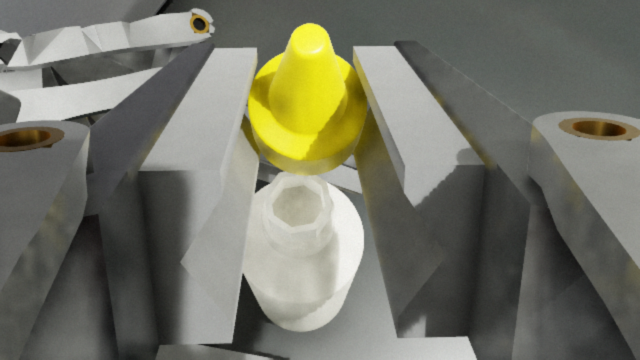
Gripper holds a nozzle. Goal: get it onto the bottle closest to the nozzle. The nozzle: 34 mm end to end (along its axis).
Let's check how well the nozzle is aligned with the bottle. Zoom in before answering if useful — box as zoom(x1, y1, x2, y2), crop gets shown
zoom(70, 0, 410, 340)
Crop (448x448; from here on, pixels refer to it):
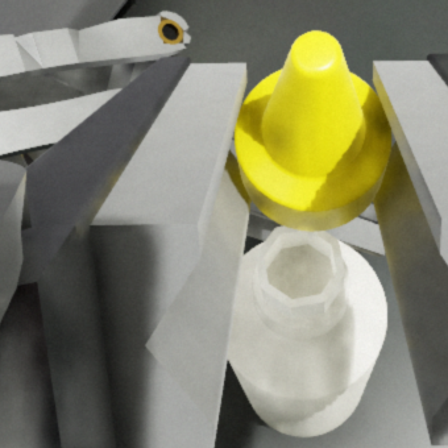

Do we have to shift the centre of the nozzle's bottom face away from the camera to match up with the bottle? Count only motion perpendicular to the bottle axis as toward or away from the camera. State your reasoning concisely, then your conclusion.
Lower end at (312, 163), bottle at (300, 263)
Gap along the axis ≈ 29.7 mm
Pushed straight on, it lands at (311, 230)
Its miss has a component of 32.8 px away from the camera
Scale that way ≈ 5.61 px/mm
Offset = 32.8 / 5.61 = 5.8 mm
So: no

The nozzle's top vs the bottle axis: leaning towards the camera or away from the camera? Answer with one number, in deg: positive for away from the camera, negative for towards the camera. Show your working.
If it were straight, the nozzle would be seen about 23° from end-on
It's seen about 19° from end-on
Its top leans 23 - 19 = 4° towards the camera, so its lower end points away from the camera
So: -4

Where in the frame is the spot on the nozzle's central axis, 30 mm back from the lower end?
(315, 68)

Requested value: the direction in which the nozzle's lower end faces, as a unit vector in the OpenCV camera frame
[-0.03, 0.25, 0.97]

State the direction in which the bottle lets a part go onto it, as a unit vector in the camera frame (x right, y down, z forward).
[-0.02, 0.31, 0.95]

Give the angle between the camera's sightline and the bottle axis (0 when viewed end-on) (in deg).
16 degrees

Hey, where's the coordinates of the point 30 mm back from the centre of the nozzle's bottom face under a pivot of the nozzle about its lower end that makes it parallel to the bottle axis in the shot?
(313, 53)
